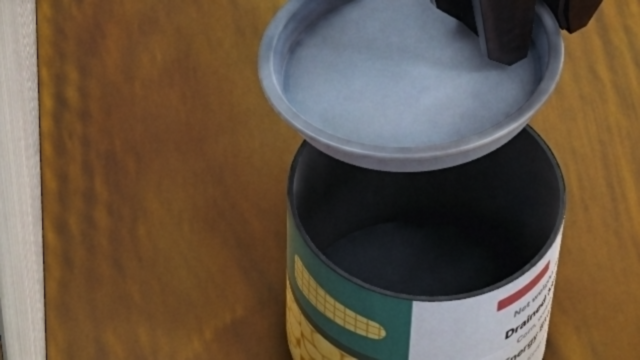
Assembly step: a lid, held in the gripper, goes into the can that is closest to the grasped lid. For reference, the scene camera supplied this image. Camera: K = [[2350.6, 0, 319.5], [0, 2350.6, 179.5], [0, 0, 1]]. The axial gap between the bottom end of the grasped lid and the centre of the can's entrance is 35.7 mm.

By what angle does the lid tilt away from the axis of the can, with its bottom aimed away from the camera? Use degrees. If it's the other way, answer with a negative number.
-5
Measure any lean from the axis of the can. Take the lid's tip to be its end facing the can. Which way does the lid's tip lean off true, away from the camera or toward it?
Toward
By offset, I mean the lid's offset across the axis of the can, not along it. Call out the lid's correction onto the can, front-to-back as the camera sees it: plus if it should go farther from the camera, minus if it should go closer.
-2 mm
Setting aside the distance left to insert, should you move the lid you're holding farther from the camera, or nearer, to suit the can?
Nearer
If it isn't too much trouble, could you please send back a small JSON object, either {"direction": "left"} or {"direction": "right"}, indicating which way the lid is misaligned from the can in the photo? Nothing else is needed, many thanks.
{"direction": "left"}
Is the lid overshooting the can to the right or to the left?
left
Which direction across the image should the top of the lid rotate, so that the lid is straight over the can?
Right
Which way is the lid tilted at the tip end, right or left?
Right
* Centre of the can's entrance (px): (426, 190)
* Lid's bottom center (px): (411, 79)
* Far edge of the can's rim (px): (433, 91)
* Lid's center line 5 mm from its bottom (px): (410, 62)
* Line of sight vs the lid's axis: 48 degrees
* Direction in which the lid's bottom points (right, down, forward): [0.07, 0.71, 0.70]
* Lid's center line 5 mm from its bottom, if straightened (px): (412, 64)
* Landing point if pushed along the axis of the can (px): (404, 183)
